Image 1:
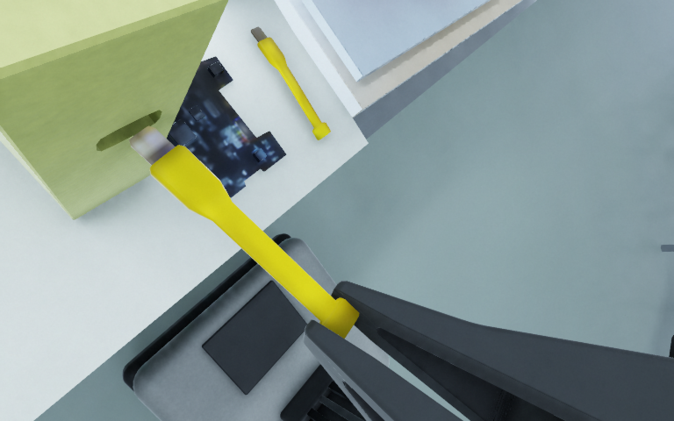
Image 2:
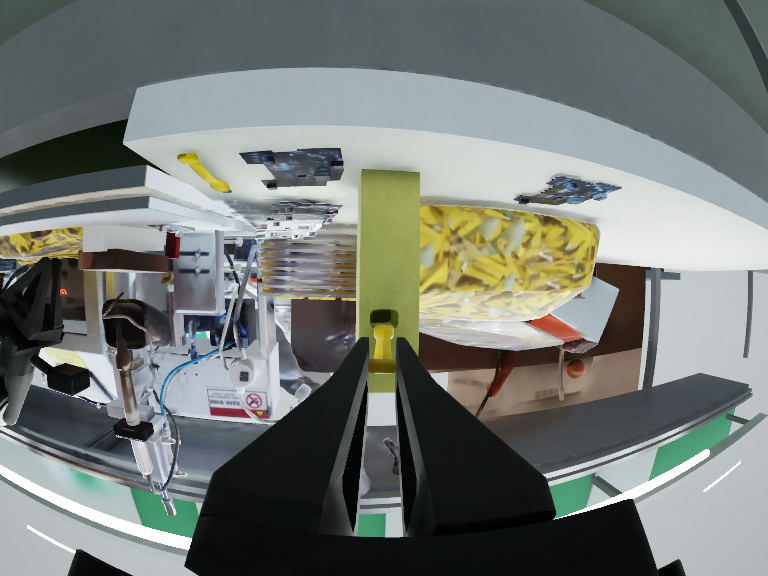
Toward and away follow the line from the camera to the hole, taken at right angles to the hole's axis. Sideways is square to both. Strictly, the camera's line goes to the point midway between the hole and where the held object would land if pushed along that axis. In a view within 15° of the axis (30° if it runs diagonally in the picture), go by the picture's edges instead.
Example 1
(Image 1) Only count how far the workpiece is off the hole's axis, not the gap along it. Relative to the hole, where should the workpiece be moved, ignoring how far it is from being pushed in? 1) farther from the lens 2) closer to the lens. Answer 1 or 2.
1

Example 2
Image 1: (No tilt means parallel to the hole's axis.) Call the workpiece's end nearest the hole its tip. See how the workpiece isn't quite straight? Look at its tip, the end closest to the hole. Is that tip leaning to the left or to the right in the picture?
Left

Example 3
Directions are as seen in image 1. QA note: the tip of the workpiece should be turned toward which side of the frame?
Right

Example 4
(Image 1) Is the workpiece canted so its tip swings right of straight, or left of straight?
Left

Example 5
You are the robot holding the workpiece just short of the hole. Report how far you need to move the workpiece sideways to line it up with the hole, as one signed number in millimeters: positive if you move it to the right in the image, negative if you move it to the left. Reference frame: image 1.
-1.1 mm
